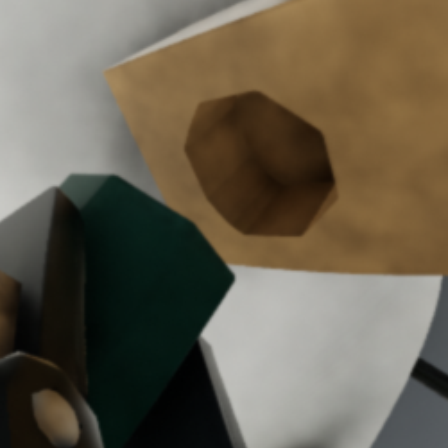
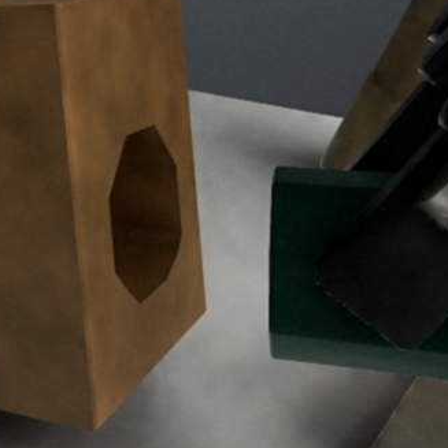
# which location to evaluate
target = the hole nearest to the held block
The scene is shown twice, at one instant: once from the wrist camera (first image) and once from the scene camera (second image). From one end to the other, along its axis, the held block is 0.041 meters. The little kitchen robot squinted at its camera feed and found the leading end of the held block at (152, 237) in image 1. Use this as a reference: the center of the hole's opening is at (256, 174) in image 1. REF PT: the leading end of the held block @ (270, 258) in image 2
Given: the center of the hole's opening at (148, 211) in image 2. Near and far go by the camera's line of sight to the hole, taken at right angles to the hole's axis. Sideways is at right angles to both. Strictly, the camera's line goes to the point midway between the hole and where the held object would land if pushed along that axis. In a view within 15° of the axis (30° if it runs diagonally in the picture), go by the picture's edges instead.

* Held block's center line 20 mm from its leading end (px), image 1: (92, 315)
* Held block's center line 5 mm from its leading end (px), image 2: (294, 260)
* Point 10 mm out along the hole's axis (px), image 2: (189, 215)
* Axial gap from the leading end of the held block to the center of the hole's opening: 28.9 mm
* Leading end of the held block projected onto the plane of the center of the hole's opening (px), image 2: (146, 244)
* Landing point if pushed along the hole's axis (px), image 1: (228, 165)

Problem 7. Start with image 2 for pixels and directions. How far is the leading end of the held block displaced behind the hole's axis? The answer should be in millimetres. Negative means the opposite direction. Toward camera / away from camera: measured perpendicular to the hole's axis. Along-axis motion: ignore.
-0.5

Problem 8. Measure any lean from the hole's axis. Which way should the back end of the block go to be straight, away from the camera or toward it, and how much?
Toward the camera, 14 degrees.

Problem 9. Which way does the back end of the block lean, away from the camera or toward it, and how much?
Away from the camera, 14 degrees.
